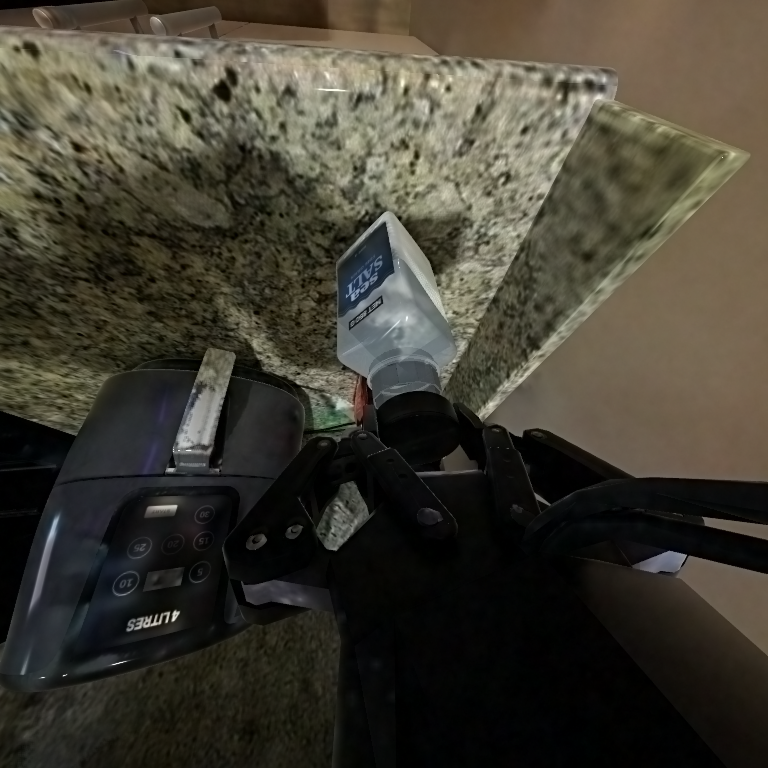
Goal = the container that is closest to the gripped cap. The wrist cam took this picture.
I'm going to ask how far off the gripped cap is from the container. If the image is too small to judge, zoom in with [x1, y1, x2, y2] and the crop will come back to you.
[330, 320, 480, 470]
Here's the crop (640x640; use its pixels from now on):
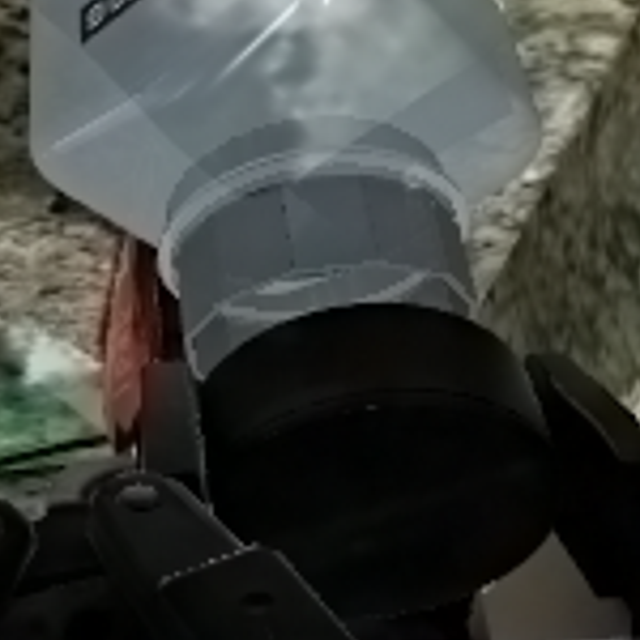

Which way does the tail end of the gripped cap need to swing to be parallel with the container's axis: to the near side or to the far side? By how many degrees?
16 degrees to the far side

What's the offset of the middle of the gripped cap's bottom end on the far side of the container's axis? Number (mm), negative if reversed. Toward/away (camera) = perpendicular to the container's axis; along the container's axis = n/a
0

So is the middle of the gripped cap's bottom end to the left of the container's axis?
No

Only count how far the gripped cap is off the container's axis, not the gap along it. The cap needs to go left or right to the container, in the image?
Left

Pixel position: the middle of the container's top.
[331, 340]

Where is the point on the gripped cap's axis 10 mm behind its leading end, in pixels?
[368, 476]

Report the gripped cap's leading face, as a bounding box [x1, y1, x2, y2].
[186, 300, 530, 522]

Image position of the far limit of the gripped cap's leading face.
[375, 519]

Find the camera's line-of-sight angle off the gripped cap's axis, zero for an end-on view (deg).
52

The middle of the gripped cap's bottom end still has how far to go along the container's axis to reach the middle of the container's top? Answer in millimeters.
15 mm

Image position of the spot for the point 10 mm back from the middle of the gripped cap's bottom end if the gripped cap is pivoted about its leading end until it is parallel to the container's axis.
[369, 484]

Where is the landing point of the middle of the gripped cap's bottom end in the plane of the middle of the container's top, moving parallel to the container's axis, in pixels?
[343, 338]

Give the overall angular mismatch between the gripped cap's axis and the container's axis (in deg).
16
